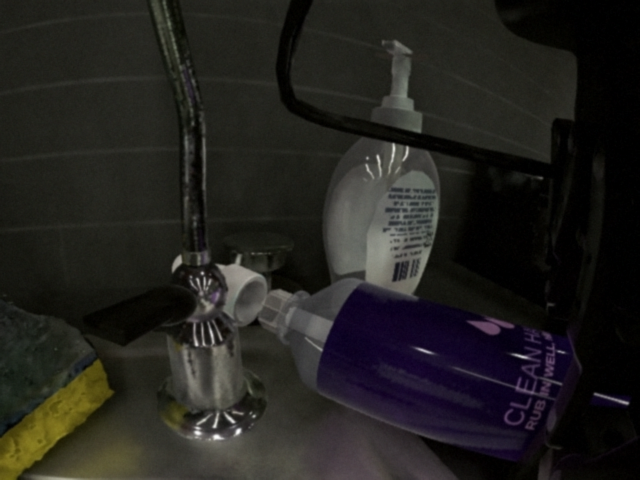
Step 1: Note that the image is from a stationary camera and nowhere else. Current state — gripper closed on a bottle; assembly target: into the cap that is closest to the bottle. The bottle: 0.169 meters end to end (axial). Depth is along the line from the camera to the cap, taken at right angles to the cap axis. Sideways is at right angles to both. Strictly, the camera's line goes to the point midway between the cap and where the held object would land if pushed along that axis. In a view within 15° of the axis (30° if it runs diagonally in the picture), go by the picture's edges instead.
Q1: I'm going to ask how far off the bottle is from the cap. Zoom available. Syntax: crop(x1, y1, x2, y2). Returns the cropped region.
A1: crop(200, 240, 390, 430)
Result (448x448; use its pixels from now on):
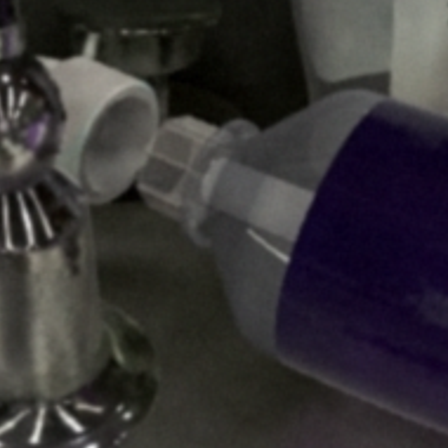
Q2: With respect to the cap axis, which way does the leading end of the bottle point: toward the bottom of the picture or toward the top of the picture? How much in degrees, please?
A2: 1 degree down
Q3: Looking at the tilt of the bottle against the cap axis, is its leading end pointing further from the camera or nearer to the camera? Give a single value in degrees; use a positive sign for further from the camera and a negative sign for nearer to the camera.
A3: 2
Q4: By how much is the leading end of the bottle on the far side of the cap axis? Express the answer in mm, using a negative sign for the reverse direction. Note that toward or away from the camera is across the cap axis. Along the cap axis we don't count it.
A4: 3
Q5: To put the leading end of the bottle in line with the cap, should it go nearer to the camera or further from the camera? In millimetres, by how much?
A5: 3 mm nearer
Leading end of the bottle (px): [168, 161]
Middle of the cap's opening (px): [119, 144]
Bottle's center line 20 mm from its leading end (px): [258, 199]
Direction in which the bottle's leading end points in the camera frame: [-0.86, -0.23, 0.46]
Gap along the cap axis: 10 mm
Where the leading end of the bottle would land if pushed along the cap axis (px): [129, 142]
